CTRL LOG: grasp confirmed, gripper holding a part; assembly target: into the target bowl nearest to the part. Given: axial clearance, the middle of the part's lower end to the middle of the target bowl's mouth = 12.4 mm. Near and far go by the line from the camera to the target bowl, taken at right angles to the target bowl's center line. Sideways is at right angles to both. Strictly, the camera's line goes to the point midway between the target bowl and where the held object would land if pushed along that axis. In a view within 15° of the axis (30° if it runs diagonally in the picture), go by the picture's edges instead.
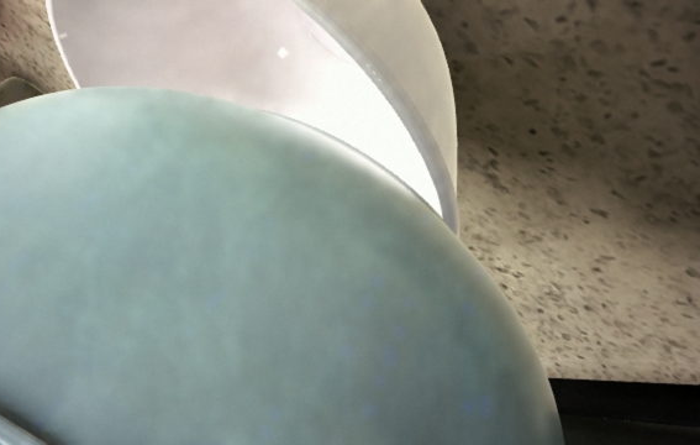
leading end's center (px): (317, 225)
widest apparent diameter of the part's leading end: 347 px
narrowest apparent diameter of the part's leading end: 150 px
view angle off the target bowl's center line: 63.5 degrees
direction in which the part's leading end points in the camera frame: [0.48, -0.77, 0.42]
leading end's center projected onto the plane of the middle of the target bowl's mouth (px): (345, 189)
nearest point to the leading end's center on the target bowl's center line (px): (207, 169)
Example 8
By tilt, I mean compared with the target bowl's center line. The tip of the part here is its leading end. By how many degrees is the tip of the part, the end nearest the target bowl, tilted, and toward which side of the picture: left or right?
5.6° to the left
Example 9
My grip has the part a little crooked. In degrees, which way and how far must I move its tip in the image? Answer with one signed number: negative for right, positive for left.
-5.6°
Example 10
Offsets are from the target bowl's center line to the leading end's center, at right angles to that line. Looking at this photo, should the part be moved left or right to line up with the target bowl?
It should be moved left.
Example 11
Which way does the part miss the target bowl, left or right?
right
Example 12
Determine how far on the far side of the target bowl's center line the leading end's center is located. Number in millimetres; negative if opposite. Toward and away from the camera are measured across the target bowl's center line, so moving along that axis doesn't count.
-16
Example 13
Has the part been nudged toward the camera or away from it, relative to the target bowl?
Toward it
